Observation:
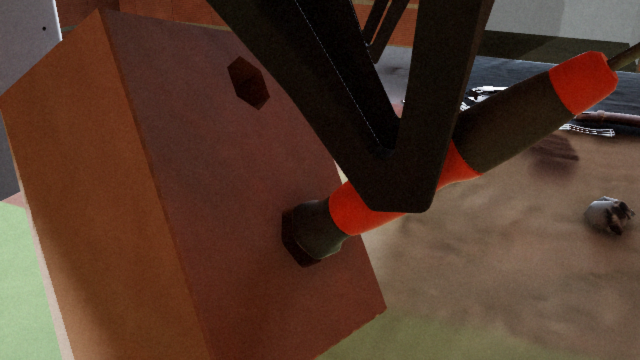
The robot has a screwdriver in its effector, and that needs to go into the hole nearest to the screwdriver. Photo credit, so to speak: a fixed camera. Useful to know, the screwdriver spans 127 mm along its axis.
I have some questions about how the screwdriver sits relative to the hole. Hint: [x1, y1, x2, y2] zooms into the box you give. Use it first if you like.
[210, 0, 550, 340]
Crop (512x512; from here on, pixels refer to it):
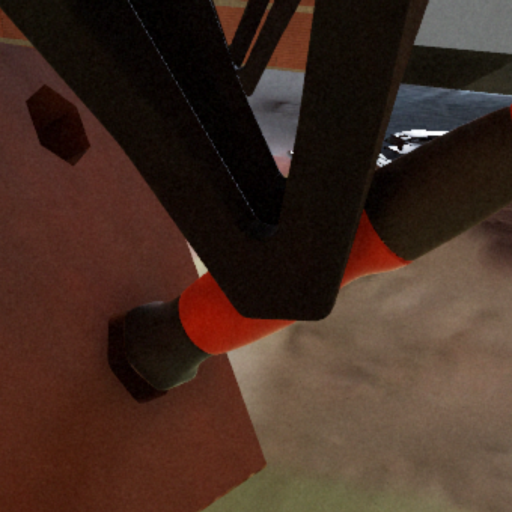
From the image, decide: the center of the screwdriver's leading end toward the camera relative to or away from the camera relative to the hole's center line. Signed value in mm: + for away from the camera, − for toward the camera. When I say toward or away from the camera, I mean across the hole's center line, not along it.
0.2
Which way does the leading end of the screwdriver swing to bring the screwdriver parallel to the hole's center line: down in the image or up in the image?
Up
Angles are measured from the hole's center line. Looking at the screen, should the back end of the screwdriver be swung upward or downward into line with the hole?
downward
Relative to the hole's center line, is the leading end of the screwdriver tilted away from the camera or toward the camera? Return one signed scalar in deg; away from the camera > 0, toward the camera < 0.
4
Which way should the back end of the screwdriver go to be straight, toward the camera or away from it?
Away from the camera, by 4°.
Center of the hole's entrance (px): (139, 355)
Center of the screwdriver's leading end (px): (147, 352)
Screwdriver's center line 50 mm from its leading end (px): (370, 228)
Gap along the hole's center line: 1.7 mm
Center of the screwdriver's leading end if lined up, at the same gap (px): (146, 352)
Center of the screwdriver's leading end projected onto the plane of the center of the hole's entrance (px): (140, 355)
